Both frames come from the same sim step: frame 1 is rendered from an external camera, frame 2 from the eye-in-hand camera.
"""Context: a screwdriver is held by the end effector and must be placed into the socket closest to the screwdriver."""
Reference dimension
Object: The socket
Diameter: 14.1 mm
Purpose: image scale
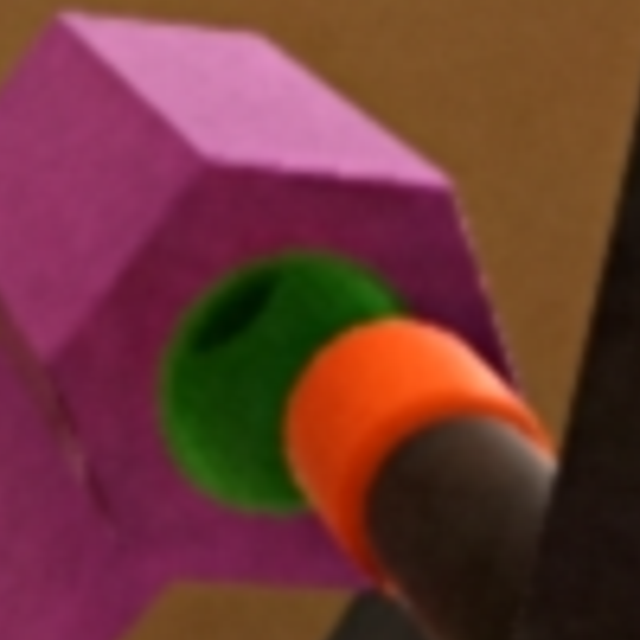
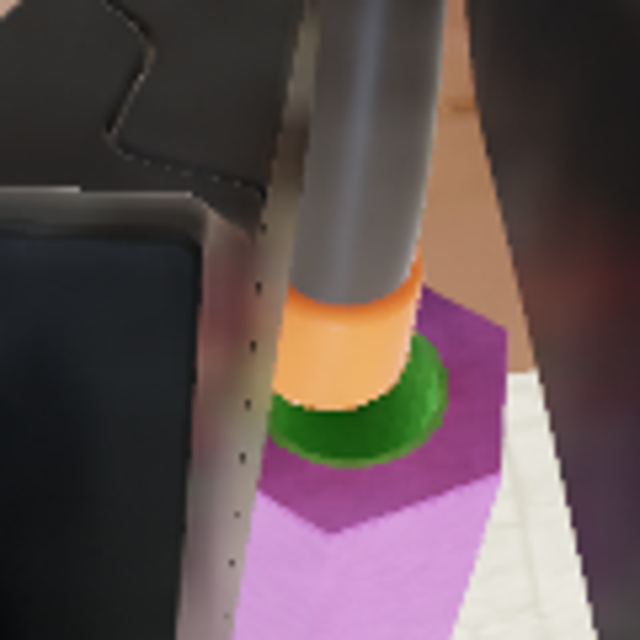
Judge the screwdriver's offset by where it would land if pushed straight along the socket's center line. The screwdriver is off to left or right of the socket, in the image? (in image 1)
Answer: Right
